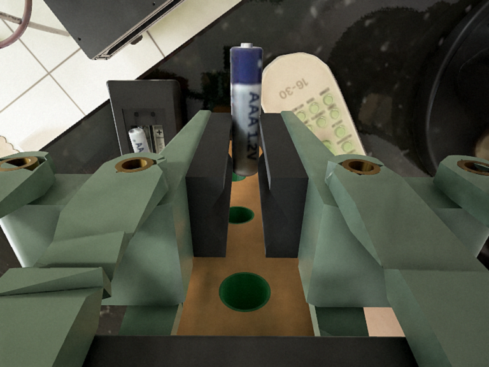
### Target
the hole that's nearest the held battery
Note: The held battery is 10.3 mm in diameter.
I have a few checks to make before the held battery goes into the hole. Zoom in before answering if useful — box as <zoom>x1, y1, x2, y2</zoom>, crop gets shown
<zoom>170, 80, 360, 270</zoom>
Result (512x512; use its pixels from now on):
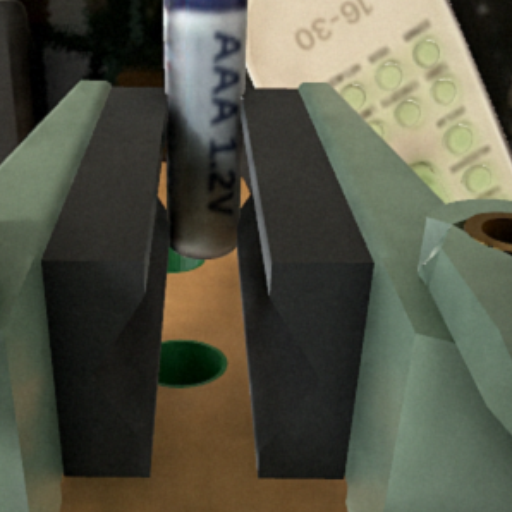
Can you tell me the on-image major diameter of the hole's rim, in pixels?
85 px
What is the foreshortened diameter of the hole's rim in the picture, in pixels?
44 px
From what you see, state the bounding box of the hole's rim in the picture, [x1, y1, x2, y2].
[138, 341, 222, 385]
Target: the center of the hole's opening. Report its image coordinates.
(180, 362)
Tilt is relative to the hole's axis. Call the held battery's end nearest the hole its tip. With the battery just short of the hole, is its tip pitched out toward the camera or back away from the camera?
Back away from the camera
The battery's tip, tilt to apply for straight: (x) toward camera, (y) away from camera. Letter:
x
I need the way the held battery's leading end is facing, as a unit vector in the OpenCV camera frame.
[-0.01, 0.87, 0.49]
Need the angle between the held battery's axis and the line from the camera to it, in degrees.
63 degrees
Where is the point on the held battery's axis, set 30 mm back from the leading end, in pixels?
(206, 31)
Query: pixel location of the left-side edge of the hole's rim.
(137, 362)
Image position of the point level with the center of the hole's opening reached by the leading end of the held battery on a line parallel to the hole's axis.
(201, 361)
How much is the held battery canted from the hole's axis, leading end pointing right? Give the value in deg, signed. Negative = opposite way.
0
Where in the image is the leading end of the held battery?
(203, 246)
